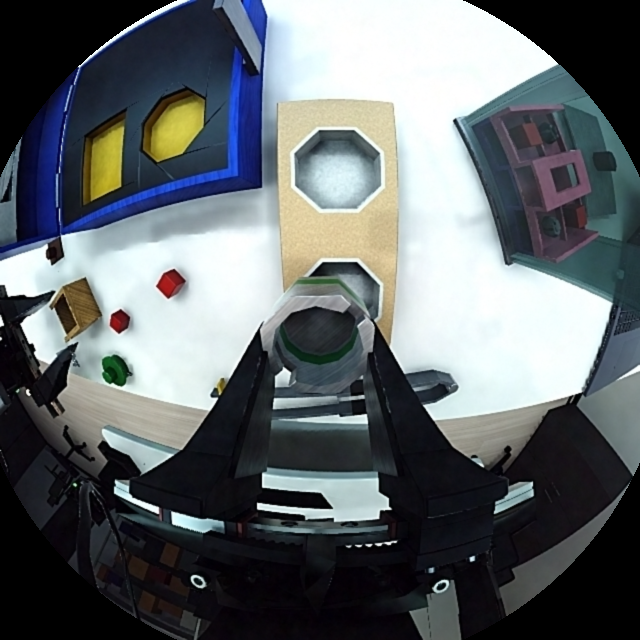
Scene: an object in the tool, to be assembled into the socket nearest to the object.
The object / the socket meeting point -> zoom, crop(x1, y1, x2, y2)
crop(230, 160, 450, 380)
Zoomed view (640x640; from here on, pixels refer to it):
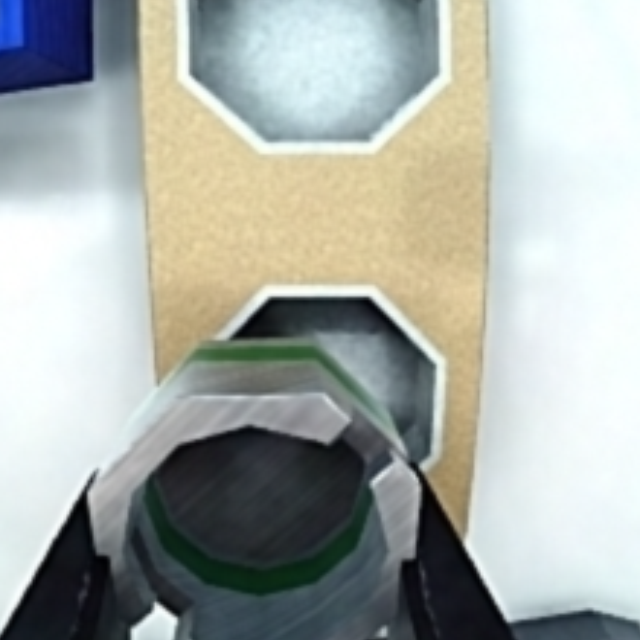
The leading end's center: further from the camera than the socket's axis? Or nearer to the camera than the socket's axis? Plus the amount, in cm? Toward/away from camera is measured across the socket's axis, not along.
Further, 0.26 cm
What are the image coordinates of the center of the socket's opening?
(319, 411)
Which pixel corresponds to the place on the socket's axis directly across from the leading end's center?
(324, 446)
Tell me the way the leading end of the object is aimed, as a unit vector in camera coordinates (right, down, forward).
[0.02, -0.39, 0.92]
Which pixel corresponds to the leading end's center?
(260, 461)
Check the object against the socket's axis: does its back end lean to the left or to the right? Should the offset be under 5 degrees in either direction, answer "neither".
neither
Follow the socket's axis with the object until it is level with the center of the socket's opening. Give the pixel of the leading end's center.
(263, 425)
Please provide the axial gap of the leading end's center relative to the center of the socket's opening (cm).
1.80 cm
